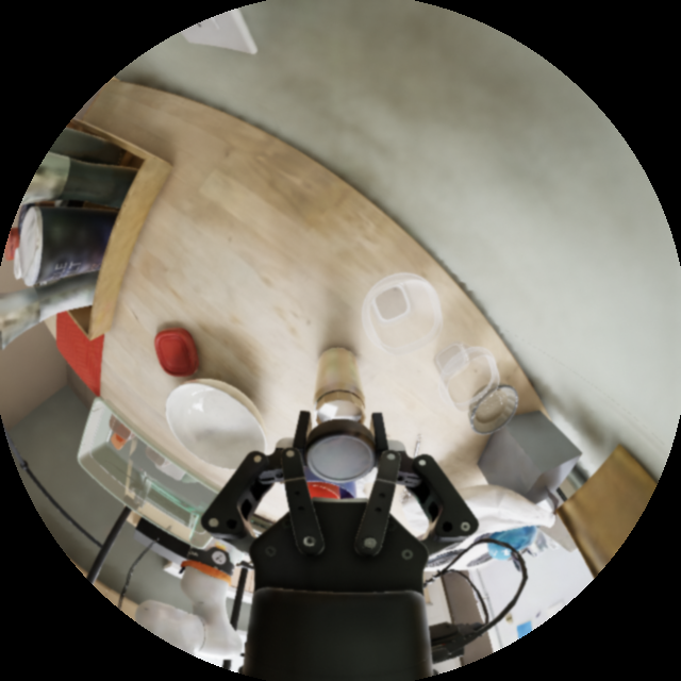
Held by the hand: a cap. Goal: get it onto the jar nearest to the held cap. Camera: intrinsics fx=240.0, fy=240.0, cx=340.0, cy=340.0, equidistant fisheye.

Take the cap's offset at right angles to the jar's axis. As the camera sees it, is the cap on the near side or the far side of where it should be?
the near side
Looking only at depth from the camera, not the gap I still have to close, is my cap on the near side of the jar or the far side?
It's on the near side.
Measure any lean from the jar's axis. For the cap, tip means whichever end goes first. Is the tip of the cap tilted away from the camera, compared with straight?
Yes
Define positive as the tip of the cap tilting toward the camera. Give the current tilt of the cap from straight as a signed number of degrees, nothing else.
-8
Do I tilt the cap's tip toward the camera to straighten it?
Yes.
